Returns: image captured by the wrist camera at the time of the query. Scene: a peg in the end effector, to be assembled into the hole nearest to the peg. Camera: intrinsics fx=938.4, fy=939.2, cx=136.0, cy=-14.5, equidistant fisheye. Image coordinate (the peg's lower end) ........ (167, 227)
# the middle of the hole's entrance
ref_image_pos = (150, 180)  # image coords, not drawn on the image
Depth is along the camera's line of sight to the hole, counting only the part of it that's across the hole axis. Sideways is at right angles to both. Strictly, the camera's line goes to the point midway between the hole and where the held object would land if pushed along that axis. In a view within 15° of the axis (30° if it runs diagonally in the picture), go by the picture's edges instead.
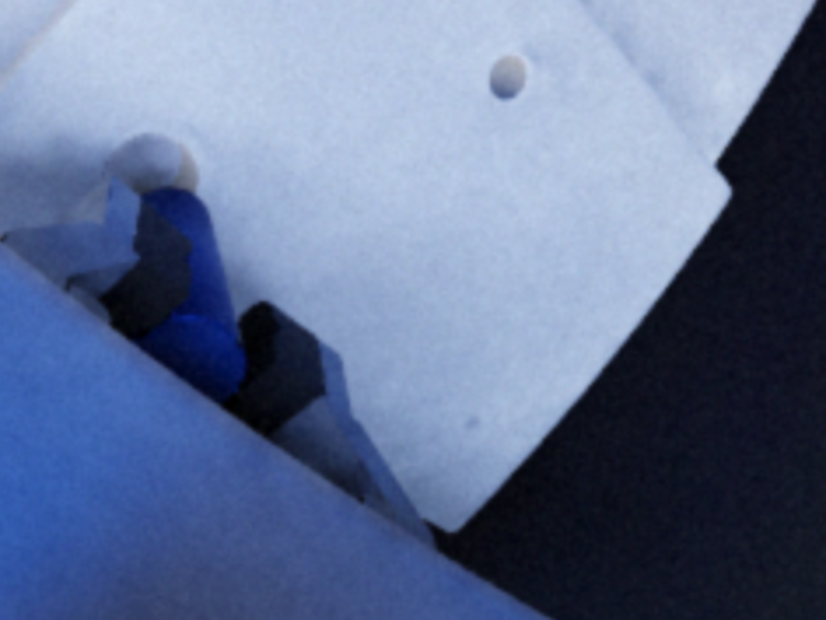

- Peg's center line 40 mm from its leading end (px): (181, 335)
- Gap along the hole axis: 3 mm
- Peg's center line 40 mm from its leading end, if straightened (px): (226, 326)
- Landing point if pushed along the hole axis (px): (164, 222)
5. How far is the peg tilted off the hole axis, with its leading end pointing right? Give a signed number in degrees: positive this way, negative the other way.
9
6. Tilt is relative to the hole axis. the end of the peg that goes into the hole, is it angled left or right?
right
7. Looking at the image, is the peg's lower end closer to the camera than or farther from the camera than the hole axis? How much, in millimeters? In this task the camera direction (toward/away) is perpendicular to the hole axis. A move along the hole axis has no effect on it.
Farther, 8 mm
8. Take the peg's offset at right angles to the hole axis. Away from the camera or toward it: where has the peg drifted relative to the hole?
Away from it
